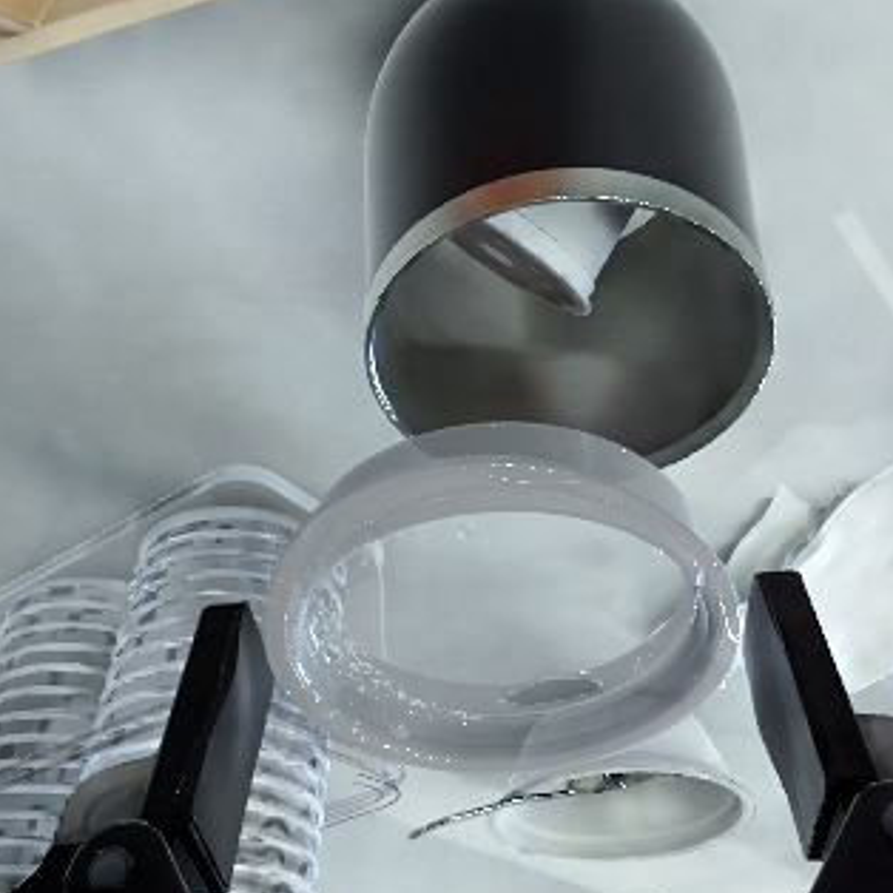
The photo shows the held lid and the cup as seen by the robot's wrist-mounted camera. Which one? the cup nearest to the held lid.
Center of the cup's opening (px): (570, 365)
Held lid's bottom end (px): (506, 572)
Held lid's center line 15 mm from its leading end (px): (507, 641)
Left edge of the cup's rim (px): (374, 375)
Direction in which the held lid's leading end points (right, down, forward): [-0.04, -0.64, 0.77]
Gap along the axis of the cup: 35.2 mm
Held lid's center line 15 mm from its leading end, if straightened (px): (507, 648)
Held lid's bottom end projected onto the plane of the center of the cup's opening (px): (503, 424)
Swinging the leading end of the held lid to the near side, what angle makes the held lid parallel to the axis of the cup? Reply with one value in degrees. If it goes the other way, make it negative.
+8.3
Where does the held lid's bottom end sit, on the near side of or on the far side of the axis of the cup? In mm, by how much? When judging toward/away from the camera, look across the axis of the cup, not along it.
Far side, 16.1 mm
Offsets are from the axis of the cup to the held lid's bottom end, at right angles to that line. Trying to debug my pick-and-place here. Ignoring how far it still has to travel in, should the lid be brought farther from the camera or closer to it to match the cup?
Closer
